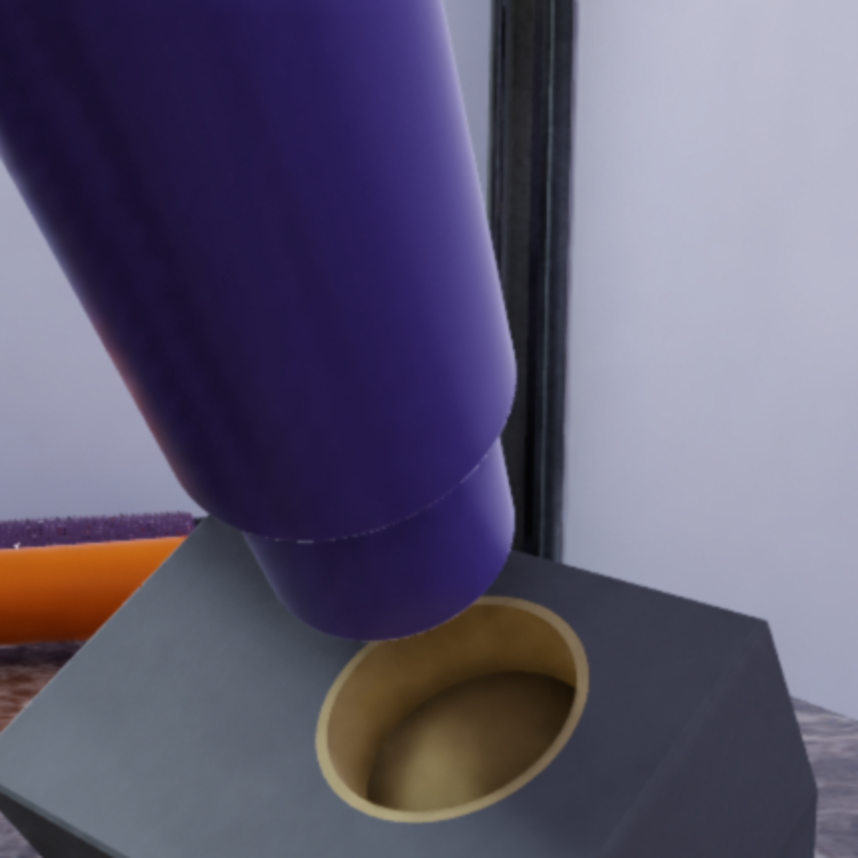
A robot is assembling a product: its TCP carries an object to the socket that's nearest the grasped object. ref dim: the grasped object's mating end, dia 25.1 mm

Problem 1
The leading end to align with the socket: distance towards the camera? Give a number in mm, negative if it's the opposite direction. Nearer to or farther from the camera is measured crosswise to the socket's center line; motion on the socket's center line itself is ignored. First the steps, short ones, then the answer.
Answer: Leading end at [390, 540], socket at [448, 702]
Gap along the axis ≈ 16.0 mm
Pushed straight in, it lands at [446, 648]
Its miss has a component of 48.9 px farther from the camera
Scale that way ≈ 6.83 px/mm
Offset = 48.9 / 6.83 = 7.2 mm
So: +7.2

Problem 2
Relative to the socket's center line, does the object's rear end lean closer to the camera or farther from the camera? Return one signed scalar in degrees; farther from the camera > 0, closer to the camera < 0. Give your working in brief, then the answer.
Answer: If it were straight, the object would be seen about 52° from end-on
It's seen about 39° from end-on
Its rear end leans 52 - 39 = 13° closer to the camera, so its leading end points farther from the camera
So: -13

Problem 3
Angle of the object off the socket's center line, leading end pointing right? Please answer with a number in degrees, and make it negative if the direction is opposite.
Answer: -4

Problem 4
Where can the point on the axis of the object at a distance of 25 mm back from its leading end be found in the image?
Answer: [325, 362]

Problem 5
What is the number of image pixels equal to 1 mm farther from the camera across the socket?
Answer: 7.1

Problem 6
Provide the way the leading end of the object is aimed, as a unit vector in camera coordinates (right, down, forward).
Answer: [0.21, 0.57, 0.79]

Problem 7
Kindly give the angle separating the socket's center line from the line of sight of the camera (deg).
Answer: 45

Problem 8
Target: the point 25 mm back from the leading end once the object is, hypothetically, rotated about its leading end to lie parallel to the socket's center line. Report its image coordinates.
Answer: [286, 337]
